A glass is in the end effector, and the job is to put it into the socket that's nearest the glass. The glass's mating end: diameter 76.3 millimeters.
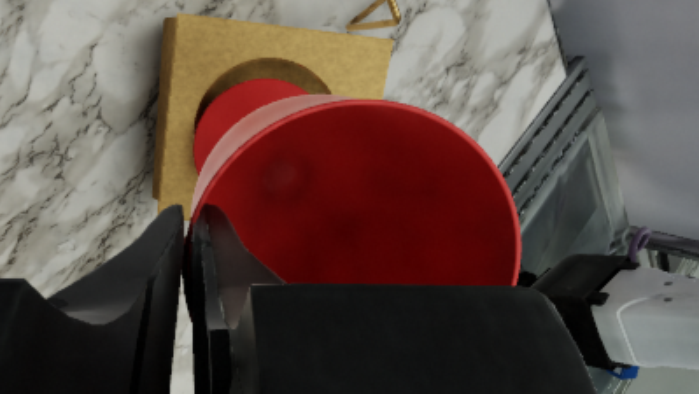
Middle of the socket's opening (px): (267, 133)
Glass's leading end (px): (263, 149)
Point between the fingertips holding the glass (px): (193, 201)
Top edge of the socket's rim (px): (269, 57)
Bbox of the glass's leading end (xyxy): [193, 78, 332, 216]
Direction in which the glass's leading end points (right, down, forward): [-0.04, -0.23, 0.97]
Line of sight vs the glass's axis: 13°
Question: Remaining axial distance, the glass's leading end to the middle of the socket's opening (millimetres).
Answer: Unclear when looking along the axis: about 0 to 20 mm. A side view would settle it.
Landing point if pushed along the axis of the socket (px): (262, 148)
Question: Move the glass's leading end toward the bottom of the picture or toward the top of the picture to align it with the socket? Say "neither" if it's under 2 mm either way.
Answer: Up
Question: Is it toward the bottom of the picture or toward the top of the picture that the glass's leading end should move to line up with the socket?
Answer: Up
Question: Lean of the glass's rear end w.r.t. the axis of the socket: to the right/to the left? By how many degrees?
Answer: 0°
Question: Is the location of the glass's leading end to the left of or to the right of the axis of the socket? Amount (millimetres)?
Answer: Left, 2.5 mm
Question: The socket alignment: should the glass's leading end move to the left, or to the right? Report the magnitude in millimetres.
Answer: Right, 2.5 mm
